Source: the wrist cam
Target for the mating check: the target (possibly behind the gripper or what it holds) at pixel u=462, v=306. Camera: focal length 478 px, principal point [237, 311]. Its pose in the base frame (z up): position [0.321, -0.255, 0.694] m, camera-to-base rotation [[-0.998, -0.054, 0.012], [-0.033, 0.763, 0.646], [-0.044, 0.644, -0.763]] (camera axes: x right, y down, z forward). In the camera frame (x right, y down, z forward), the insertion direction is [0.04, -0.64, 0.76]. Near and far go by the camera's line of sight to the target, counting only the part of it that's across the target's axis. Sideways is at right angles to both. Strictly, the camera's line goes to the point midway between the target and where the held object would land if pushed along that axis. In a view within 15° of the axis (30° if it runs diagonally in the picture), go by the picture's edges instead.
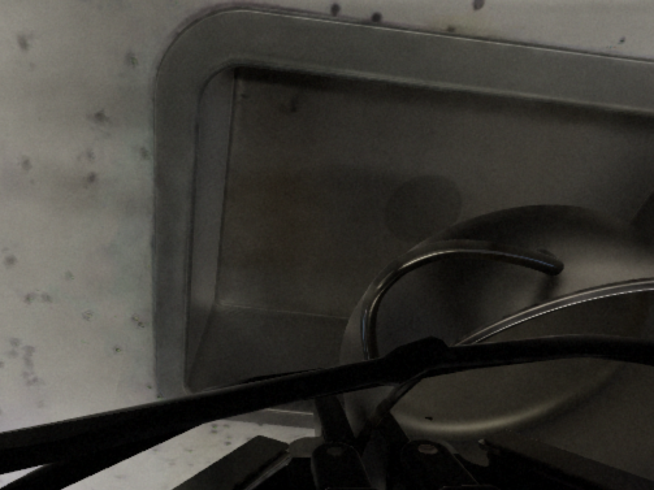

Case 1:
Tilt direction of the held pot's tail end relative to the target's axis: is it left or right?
right

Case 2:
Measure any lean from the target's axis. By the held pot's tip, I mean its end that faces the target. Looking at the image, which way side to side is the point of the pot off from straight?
Left

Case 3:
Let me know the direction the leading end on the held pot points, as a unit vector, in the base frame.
[0.04, 0.07, -1.00]

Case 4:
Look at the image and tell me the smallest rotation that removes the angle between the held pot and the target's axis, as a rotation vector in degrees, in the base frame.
[-4, 2, 0]

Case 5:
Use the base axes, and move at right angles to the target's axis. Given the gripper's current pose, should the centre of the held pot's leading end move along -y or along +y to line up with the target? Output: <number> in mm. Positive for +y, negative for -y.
-5

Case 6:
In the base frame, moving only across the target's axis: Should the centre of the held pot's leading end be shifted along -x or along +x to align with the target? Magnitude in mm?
7 mm +x

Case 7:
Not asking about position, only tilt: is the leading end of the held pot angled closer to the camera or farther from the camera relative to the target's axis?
farther

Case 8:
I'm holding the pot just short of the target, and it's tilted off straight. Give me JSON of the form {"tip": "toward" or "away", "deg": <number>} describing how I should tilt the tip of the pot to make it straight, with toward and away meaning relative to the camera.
{"tip": "toward", "deg": 2}

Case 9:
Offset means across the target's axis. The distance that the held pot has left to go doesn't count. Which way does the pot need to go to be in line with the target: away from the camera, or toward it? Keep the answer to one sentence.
It needs to go toward the camera.
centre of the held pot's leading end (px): [484, 333]
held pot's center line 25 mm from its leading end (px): [512, 376]
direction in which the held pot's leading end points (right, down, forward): [0.00, -0.59, 0.81]
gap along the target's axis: 10 mm
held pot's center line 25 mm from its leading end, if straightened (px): [508, 379]
